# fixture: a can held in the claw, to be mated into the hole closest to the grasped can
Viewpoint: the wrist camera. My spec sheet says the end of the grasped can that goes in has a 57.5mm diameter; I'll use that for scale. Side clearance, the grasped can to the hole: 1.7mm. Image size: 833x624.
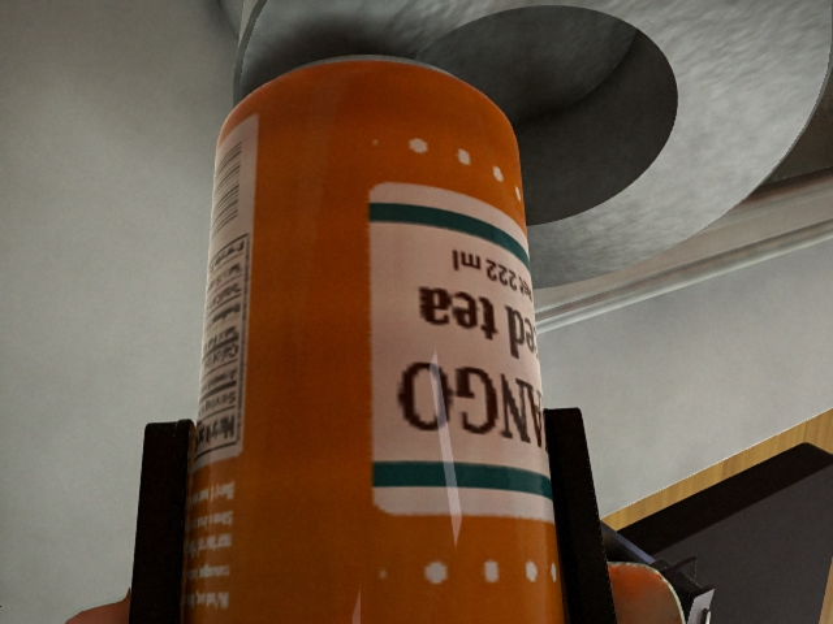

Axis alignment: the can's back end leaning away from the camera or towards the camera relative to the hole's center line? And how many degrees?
11° away
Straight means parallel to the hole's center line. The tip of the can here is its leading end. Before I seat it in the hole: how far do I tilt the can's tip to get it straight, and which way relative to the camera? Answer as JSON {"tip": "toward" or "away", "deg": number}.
{"tip": "away", "deg": 11}
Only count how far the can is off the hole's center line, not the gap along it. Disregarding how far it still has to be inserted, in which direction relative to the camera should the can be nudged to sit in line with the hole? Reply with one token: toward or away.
away
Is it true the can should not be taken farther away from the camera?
No
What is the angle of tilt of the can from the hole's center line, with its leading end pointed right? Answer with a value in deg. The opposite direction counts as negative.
1
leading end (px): (369, 135)
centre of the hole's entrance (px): (525, 134)
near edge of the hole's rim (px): (530, 6)
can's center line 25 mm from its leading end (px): (370, 249)
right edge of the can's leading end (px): (493, 125)
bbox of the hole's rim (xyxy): [378, 5, 677, 227]
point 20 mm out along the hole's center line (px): (537, 208)
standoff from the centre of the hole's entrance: 5 mm
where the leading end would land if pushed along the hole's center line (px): (369, 118)
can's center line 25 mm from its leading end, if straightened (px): (369, 235)
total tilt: 11°
